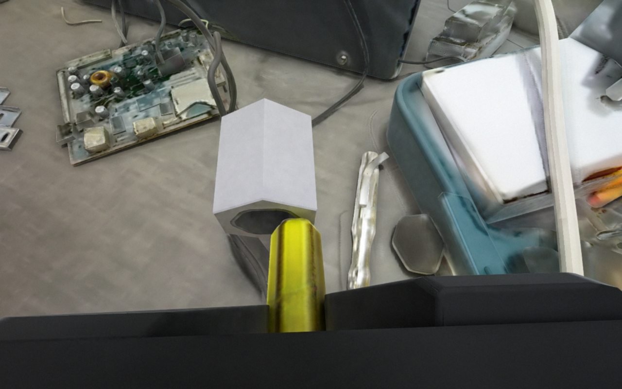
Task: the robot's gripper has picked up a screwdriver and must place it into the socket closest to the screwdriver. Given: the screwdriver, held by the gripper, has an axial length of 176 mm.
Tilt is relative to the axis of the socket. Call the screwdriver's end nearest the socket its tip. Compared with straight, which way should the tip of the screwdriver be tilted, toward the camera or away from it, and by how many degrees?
Toward the camera, 14°

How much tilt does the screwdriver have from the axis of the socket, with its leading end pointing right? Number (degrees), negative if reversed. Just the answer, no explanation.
1

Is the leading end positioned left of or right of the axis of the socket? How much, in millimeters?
Right, 11.0 mm

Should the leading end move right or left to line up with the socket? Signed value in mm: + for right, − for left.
-11.0

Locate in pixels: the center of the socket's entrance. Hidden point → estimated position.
[267, 222]

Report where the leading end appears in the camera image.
[295, 224]

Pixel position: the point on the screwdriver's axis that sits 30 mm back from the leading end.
[297, 297]

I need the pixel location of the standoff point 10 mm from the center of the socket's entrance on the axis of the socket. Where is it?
[267, 247]

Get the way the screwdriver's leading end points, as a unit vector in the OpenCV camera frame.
[-0.06, -0.77, 0.64]

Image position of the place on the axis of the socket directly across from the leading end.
[267, 225]

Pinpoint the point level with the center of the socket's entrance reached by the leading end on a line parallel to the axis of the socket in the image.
[295, 222]
